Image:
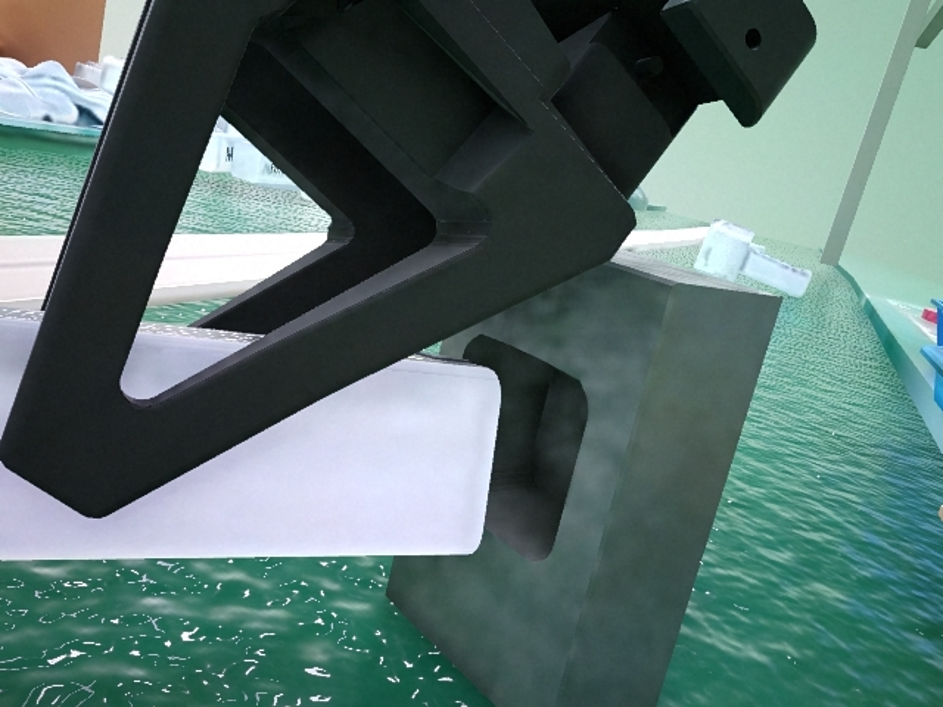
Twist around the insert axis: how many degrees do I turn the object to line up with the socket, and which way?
11°, clockwise
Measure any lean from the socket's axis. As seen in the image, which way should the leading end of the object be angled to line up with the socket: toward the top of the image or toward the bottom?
top
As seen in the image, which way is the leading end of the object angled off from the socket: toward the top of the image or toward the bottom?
bottom
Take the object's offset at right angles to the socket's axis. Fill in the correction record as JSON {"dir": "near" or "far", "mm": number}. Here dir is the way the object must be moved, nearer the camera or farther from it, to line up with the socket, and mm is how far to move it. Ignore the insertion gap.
{"dir": "near", "mm": 6.7}
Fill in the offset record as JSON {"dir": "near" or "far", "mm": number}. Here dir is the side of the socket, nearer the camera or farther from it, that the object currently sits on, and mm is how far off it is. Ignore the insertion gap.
{"dir": "far", "mm": 6.7}
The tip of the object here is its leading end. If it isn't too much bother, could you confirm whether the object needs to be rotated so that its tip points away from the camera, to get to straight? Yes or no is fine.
Yes
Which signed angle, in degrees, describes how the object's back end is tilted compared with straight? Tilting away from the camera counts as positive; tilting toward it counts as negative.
+12°
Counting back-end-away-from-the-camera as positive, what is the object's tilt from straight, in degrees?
12 degrees
